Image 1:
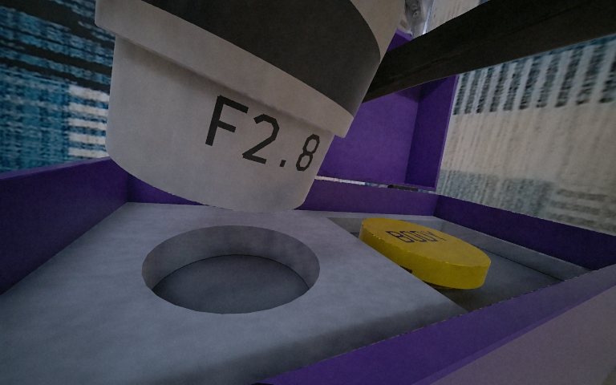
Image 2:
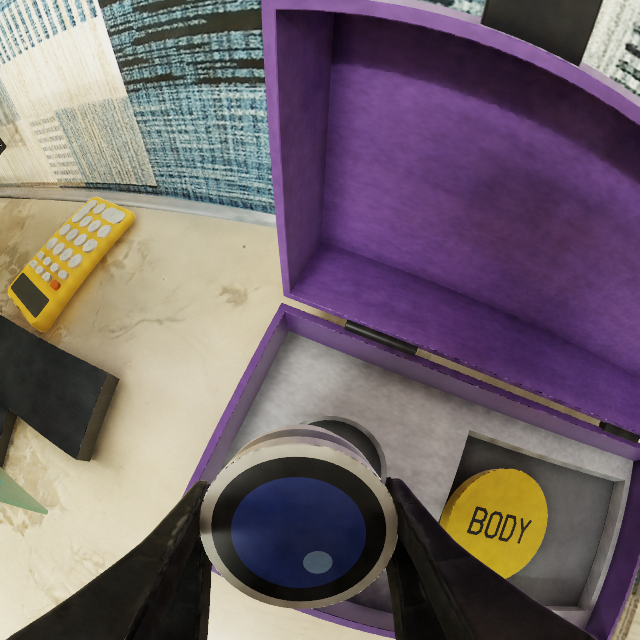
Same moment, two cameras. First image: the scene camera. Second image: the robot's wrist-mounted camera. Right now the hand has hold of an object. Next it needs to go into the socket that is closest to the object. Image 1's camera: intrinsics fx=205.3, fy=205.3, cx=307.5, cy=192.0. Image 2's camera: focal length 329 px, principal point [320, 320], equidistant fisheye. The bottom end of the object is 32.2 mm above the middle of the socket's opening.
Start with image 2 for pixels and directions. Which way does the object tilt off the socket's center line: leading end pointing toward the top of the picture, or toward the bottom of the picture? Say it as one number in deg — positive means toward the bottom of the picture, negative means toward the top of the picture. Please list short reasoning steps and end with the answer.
Leading end at [300, 483]
30 mm back along its center line: [299, 513]
If it were straight, that would be at [295, 487]
The difference has a component of 26.3 px toward the bottom of the picture
At about 3.07 px/mm, that's 26.3 / 3.07 = 8.6 mm
Its back end leans asin(8.6 / 30) = 17° that way, so its leading end points toward the top of the picture
So: -17
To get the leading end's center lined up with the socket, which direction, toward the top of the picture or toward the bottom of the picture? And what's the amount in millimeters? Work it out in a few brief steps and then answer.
Leading end at [300, 483], socket at [329, 472]
Gap along the axis ≈ 32.2 mm
Pushed straight in, it lands at [304, 479]
Its miss has a component of 8.0 px toward the bottom of the picture
Scale that way ≈ 1.96 px/mm
Offset = 8.0 / 1.96 = 4.1 mm
So: 4.1 mm up
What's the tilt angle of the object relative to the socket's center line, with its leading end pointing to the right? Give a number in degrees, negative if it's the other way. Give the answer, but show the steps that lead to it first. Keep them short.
Leading end at [300, 483]
30 mm back along its center line: [299, 513]
If it were straight, that would be at [295, 487]
The difference has a component of 3.8 px to the right
At about 3.24 px/mm, that's 3.8 / 3.24 = 1.2 mm
Its back end leans asin(1.2 / 30) = 2° that way, so its leading end points to the left
So: -2
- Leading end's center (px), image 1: [225, 165]
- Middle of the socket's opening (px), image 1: [242, 254]
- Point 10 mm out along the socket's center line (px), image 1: [245, 228]
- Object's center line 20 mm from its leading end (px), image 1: [247, 94]
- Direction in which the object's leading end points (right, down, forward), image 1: [-0.40, 0.86, 0.31]
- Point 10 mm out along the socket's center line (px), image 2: [329, 472]
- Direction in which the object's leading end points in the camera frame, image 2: [-0.04, 0.16, 0.99]
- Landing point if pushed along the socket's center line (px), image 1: [214, 268]
